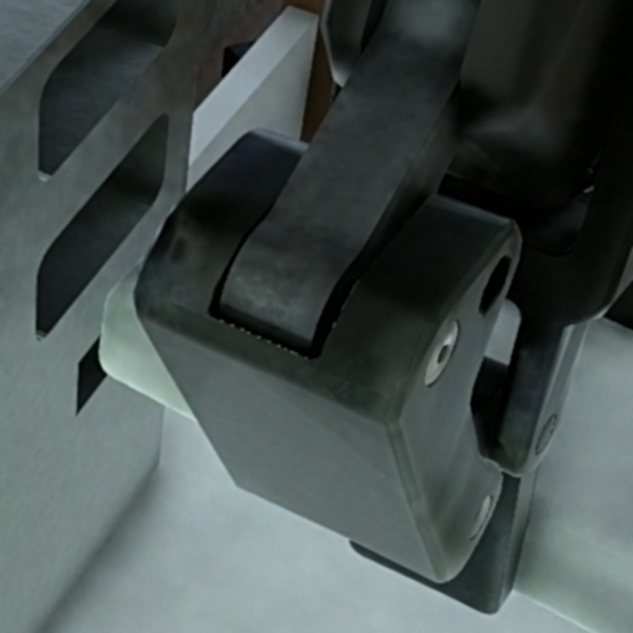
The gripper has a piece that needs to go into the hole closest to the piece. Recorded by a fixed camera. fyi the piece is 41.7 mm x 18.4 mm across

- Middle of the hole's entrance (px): x=104, y=224
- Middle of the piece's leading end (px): x=165, y=256
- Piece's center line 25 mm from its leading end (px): x=309, y=327
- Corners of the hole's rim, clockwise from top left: x=170, y=101, x=163, y=192, x=35, y=350, x=36, y=260
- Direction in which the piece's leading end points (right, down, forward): [-0.79, -0.45, 0.42]
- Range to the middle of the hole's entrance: 27.8 cm
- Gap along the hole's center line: 10.9 mm
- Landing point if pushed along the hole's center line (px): x=103, y=232
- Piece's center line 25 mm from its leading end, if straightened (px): x=316, y=315
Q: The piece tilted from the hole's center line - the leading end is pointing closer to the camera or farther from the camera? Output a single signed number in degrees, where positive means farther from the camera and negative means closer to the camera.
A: 1
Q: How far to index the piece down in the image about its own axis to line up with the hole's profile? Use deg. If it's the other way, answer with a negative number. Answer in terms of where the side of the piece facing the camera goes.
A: 1
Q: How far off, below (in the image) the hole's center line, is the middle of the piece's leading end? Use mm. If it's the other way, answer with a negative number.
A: 1.3
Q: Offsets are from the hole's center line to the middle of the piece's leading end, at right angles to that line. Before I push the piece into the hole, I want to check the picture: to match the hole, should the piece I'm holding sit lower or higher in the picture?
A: higher
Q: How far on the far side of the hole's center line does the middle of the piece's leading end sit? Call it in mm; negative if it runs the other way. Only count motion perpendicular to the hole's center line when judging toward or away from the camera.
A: 1.2
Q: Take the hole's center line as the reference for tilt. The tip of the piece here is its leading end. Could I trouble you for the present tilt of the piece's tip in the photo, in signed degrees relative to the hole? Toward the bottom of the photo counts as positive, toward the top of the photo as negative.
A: -5°
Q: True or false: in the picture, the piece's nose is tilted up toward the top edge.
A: True
